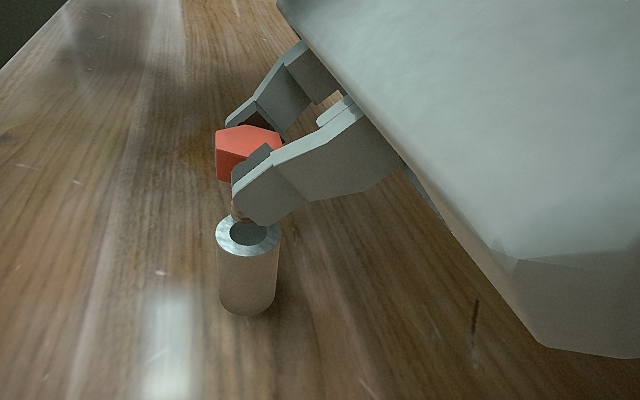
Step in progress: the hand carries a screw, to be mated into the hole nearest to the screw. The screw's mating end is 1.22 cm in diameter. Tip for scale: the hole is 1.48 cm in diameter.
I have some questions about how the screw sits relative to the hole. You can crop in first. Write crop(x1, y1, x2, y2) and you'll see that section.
crop(170, 100, 320, 250)
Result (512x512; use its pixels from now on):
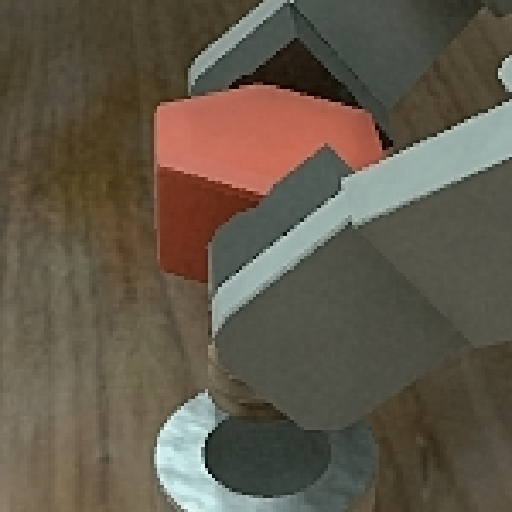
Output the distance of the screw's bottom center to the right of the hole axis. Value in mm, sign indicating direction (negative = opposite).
-0.9
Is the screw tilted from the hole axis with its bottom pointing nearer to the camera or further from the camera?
nearer
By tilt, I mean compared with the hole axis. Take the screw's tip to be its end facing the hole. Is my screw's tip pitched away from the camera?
No.
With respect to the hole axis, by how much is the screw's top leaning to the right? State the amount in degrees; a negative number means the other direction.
1
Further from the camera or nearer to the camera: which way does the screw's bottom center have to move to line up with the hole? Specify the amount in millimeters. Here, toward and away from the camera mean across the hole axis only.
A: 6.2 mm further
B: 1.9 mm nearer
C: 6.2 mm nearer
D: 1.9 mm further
C
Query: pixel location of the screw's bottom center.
x=260, y=395
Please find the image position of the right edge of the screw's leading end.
x=313, y=397
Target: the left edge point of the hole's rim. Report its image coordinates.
x=202, y=451
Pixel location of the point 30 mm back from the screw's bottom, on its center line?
x=269, y=171
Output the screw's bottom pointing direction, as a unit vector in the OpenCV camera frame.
[-0.15, 0.81, 0.57]
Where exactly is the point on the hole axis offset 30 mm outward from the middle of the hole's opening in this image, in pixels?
x=271, y=240
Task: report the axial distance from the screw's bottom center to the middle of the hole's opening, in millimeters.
3.0 mm
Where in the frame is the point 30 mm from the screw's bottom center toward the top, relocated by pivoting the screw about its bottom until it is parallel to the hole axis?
x=263, y=181
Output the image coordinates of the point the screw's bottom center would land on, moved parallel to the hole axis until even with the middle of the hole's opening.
x=260, y=414
